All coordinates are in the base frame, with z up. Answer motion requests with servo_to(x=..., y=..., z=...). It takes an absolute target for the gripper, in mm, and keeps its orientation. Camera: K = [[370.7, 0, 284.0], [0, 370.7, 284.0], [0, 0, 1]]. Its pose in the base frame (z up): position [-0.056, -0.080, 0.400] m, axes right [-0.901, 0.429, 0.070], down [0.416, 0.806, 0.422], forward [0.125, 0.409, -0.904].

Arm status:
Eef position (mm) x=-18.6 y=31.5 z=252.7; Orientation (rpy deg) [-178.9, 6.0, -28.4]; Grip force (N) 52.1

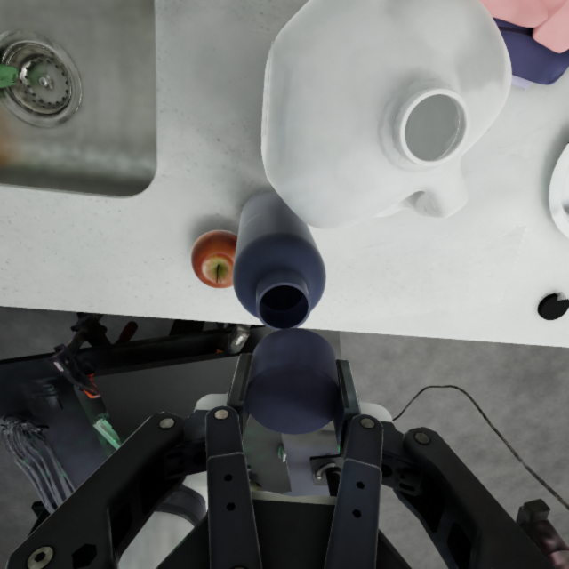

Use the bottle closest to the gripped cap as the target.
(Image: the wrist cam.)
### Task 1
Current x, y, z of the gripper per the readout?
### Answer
x=-18.6 y=31.5 z=252.7

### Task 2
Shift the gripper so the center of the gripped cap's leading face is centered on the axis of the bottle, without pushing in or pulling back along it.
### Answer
servo_to(x=-16.5, y=33.4, z=252.7)

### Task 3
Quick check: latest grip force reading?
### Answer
52.1 N
